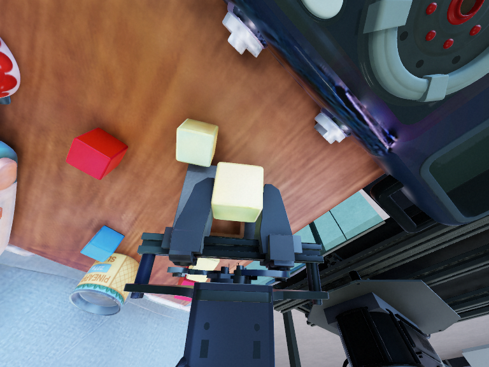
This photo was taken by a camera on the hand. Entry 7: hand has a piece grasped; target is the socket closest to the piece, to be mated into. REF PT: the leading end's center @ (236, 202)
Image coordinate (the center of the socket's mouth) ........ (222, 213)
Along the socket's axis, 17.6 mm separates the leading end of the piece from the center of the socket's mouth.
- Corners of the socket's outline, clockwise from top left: (205, 193), (243, 196), (240, 235), (197, 231)
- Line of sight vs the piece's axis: 22.5°
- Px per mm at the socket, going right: 1.2
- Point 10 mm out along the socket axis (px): (222, 208)
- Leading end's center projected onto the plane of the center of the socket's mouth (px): (235, 210)
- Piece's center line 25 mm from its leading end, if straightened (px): (238, 186)
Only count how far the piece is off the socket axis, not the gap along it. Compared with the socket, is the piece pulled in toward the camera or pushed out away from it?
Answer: Pushed out
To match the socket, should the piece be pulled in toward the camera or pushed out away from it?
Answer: Pulled in
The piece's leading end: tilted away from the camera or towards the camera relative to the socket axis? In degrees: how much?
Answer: Away, 0.7°
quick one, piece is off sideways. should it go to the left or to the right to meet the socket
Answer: to the left
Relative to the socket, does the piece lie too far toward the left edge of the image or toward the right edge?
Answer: It lies too far toward the right edge.
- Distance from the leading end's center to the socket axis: 11 mm
